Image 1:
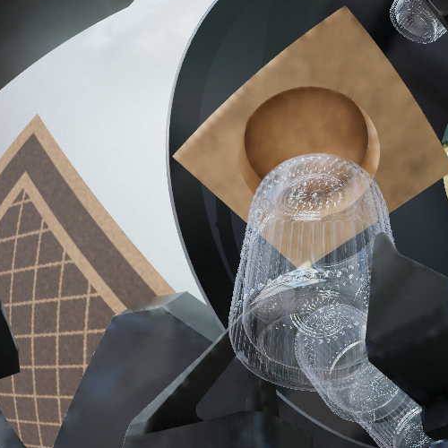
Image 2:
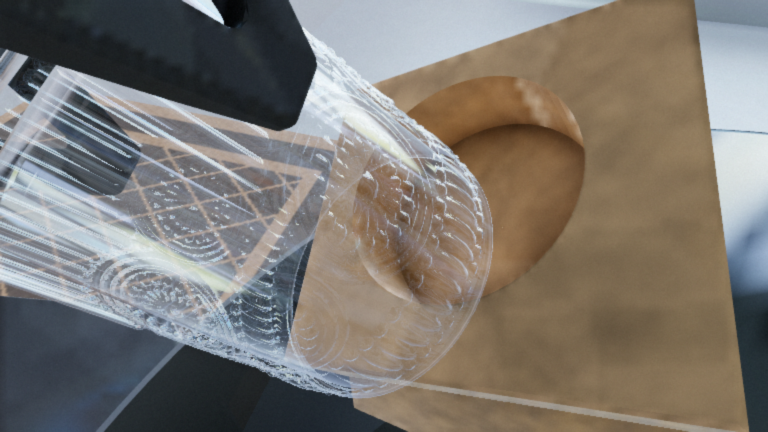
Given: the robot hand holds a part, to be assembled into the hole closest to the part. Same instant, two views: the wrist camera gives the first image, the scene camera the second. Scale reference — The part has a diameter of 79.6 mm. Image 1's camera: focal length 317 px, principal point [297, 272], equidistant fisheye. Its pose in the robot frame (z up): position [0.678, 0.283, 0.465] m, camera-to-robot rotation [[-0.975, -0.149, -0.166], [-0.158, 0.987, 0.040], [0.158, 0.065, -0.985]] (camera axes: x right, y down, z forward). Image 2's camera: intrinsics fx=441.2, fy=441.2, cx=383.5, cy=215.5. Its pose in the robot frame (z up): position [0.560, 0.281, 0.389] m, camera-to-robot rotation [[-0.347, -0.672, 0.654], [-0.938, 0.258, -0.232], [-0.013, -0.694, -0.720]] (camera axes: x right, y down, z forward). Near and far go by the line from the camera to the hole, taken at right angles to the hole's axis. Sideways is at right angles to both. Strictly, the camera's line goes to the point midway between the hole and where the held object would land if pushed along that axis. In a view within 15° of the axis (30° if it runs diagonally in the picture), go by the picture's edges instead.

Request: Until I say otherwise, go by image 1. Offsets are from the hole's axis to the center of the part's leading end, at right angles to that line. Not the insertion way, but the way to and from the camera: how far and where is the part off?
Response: 34.4 mm too far from the camera
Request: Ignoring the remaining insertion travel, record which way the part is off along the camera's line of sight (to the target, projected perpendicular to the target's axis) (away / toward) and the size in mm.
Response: Away, 34.4 mm
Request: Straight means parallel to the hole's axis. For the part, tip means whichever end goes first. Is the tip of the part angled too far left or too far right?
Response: Too far right
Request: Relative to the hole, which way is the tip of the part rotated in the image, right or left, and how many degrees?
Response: Right, 5 degrees
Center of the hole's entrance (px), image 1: [309, 156]
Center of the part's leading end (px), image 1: [318, 215]
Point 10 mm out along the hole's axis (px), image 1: [311, 162]
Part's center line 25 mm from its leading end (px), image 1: [318, 239]
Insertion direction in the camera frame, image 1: [-0.03, -0.64, 0.76]
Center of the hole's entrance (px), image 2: [450, 181]
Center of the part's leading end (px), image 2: [376, 262]
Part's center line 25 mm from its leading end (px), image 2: [318, 228]
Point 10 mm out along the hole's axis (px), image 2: [435, 166]
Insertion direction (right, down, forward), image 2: [0.57, 0.40, 0.72]
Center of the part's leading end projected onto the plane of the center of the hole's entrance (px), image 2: [390, 270]
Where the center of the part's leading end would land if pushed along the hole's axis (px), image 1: [317, 209]
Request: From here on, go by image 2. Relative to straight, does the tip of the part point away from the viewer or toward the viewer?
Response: toward
